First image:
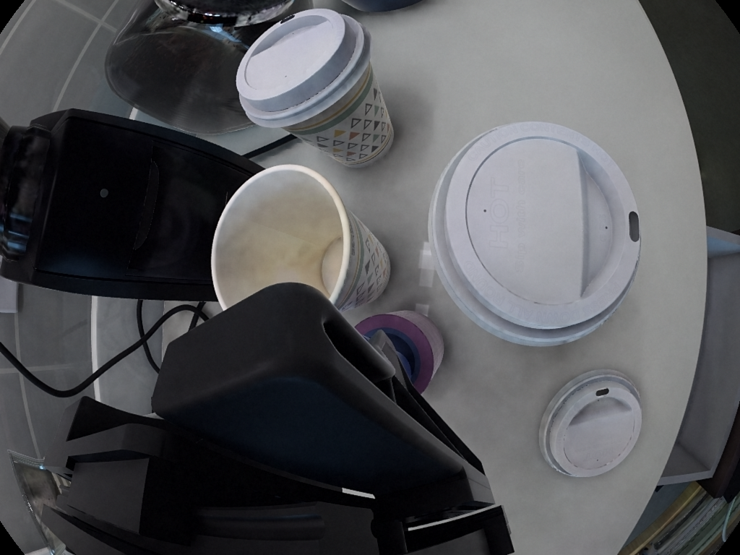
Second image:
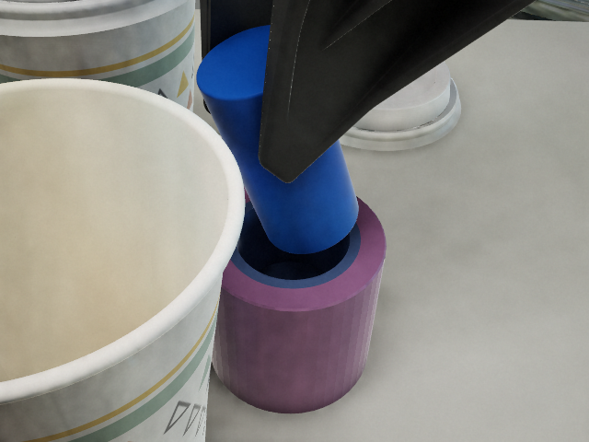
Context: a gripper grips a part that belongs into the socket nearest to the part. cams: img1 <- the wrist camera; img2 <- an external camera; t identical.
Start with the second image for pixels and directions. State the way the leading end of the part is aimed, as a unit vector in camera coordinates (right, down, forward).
[0.26, 0.65, 0.71]

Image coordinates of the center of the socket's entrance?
[292, 236]

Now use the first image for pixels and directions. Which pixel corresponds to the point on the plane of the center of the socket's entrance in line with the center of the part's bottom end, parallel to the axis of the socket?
[389, 371]

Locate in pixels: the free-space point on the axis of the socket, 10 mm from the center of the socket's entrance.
[380, 365]

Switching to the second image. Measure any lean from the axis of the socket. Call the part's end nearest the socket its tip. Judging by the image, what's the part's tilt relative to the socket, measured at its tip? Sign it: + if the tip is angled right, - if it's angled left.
16°

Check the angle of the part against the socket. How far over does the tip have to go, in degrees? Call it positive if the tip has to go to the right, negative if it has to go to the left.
-16°

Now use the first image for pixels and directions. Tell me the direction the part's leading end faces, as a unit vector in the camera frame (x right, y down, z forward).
[0.35, 0.35, 0.87]

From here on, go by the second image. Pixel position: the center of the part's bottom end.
[311, 216]

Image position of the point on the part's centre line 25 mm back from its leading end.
[289, 158]

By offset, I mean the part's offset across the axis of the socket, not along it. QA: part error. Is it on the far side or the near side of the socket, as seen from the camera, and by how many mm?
Far side, 3.2 mm

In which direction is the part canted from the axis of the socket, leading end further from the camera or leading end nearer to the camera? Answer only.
Further

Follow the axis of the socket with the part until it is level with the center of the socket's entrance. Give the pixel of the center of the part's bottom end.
[310, 229]

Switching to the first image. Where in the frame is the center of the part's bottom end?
[386, 373]

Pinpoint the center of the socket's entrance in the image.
[385, 362]

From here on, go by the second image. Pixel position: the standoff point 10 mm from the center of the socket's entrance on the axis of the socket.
[293, 212]

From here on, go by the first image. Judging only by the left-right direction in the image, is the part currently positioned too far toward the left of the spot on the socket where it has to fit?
No

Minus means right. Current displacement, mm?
-2.3 mm
